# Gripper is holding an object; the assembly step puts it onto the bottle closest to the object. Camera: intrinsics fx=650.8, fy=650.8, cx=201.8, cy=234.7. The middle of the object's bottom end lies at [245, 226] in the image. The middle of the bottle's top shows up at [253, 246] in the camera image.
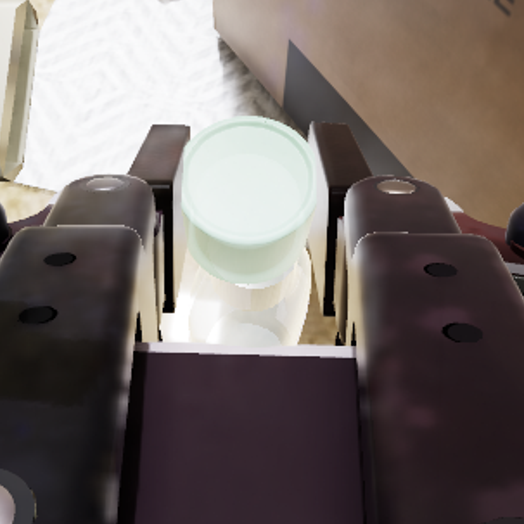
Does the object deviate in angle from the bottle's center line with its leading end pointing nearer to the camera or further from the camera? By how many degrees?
4° further

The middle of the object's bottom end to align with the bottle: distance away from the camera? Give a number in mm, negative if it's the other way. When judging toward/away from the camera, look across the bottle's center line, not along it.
-0.2

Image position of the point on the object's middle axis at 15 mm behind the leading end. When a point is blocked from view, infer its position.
[246, 191]

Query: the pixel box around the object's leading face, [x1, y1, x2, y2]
[183, 172, 307, 285]

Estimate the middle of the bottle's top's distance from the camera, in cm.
13.5 cm

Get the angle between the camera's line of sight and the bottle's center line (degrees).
26

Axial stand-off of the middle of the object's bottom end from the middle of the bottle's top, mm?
8.0 mm

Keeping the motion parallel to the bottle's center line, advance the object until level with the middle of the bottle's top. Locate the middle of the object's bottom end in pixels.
[244, 244]
